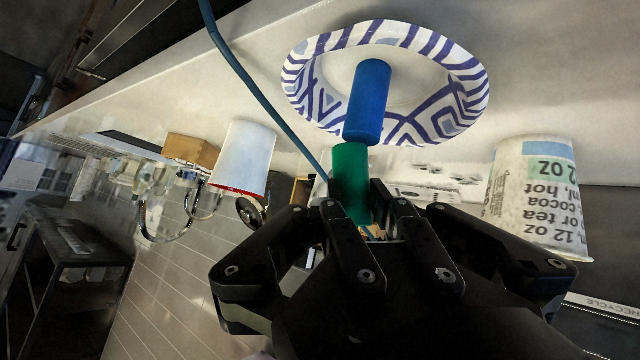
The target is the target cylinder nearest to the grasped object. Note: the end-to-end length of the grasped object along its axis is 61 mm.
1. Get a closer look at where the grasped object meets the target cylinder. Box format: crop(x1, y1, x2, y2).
crop(260, 120, 400, 260)
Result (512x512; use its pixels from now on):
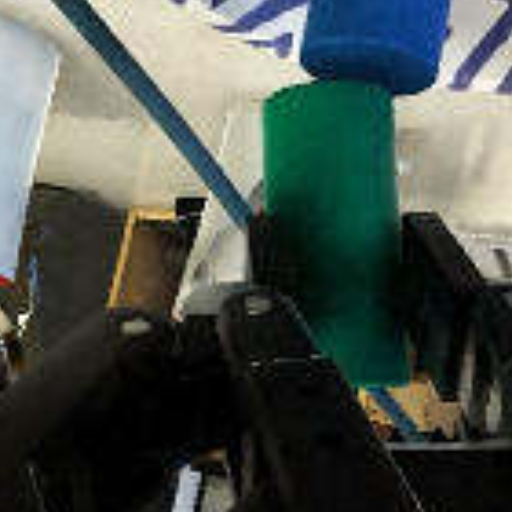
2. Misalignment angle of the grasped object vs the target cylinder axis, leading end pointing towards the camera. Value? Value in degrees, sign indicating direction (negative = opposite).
0
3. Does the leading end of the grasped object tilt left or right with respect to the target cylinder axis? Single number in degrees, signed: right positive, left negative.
-14
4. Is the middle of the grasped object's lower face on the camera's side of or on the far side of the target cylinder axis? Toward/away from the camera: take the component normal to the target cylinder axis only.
Far side
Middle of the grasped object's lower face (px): (326, 101)
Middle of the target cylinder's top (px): (365, 72)
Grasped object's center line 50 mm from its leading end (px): (337, 334)
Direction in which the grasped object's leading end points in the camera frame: [-0.02, -0.98, 0.21]
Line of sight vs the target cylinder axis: 68°
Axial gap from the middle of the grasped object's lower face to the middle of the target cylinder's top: 6 mm
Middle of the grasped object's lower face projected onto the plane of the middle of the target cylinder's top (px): (331, 76)
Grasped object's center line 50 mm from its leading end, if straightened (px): (279, 329)
